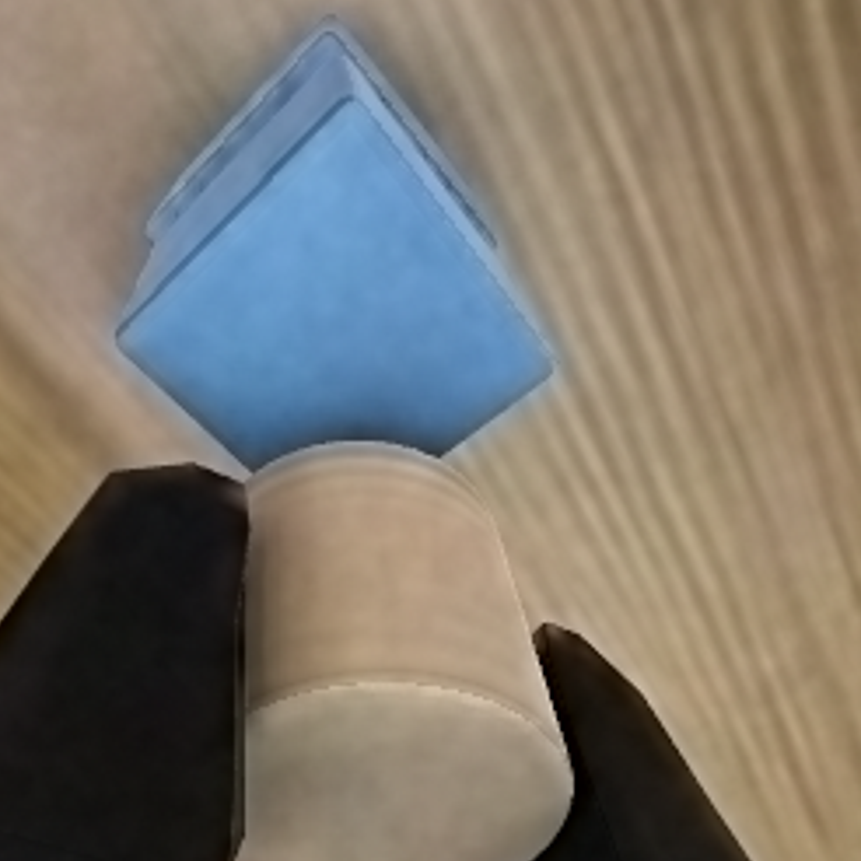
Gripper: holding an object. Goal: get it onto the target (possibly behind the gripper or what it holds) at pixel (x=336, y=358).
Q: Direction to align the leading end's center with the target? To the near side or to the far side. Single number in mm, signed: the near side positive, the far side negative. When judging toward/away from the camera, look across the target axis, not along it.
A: 19.7

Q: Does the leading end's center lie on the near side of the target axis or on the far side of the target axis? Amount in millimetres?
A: far side, 19.7 mm

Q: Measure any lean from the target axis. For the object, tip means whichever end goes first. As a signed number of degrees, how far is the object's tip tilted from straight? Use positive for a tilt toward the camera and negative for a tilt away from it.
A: +3.0°
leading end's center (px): [350, 563]
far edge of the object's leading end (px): [355, 664]
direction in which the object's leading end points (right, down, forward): [0.01, -0.66, 0.76]
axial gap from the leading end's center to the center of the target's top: 3.9 mm
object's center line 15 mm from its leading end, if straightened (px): [356, 667]
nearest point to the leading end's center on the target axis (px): [337, 376]
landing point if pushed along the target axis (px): [348, 541]
